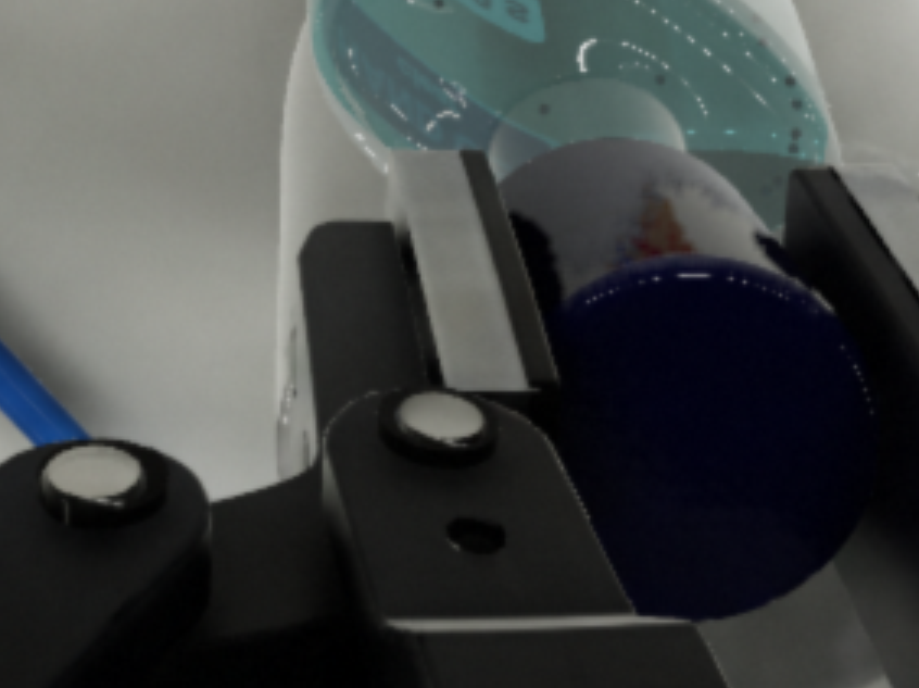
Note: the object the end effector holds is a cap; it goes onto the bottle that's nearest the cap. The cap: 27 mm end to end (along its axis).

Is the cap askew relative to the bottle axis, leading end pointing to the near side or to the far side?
far side

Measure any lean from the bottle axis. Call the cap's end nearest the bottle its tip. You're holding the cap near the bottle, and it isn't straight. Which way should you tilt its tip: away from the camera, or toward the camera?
toward

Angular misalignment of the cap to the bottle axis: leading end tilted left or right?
left

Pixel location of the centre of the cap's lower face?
(609, 291)

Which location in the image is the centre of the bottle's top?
(588, 157)

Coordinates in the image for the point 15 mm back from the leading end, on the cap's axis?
(652, 373)

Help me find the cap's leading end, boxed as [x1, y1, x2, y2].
[448, 136, 771, 443]

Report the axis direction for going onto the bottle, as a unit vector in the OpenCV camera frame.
[0.05, -0.50, 0.87]

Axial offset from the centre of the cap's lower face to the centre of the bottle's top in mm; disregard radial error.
16 mm

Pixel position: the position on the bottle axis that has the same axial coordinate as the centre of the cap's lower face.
(615, 293)

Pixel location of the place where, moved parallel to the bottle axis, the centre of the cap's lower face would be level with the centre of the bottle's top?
(582, 156)

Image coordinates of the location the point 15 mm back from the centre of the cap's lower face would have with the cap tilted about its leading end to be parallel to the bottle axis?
(638, 440)
